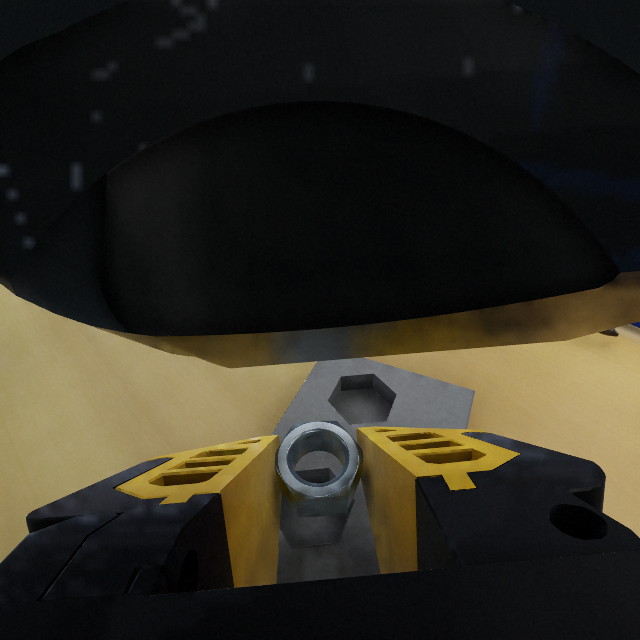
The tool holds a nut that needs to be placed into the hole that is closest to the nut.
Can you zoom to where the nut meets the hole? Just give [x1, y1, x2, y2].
[250, 400, 450, 600]
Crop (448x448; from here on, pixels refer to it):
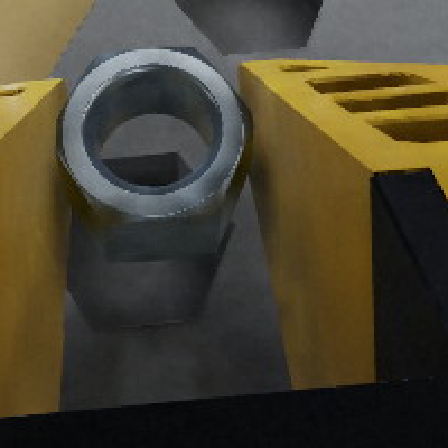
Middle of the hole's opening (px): (138, 234)
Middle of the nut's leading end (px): (154, 172)
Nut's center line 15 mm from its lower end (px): (151, 110)
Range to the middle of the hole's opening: 13.8 cm
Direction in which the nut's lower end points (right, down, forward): [0.02, 0.74, 0.67]
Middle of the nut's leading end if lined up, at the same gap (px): (131, 172)
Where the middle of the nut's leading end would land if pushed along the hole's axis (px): (159, 234)
